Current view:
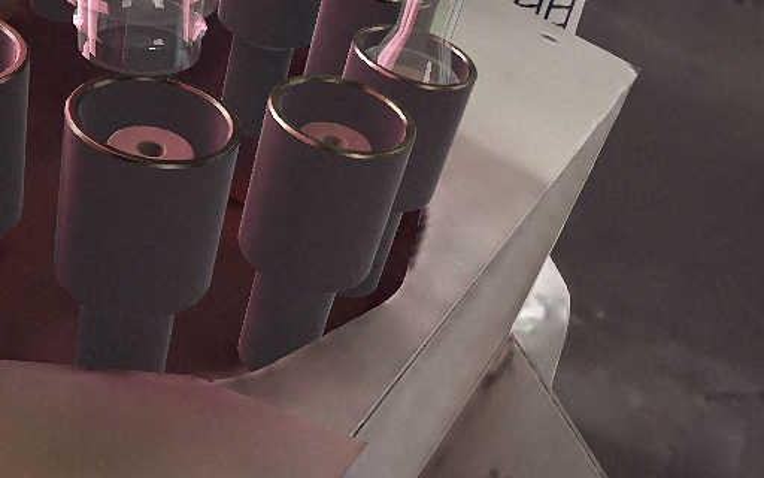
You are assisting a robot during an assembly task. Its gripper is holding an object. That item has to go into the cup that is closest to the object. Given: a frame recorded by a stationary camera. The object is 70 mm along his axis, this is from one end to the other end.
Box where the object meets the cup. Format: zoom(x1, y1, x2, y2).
zoom(0, 0, 410, 410)
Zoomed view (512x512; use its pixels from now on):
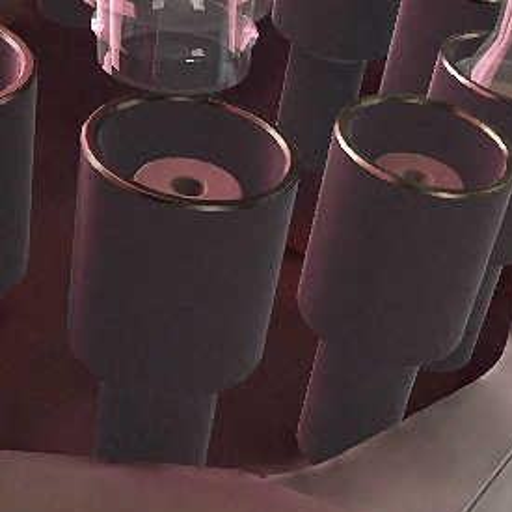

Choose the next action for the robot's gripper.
Swing the object's tail end 5° right, pivoting on its lower end. Shift the object 5.3 mm right. Then push it straight in.
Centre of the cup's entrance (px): (194, 144)
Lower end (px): (175, 59)
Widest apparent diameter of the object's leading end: 153 px
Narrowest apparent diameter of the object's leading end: 67 px
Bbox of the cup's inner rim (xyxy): [96, 96, 288, 198]
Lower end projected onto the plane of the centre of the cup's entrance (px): (164, 142)
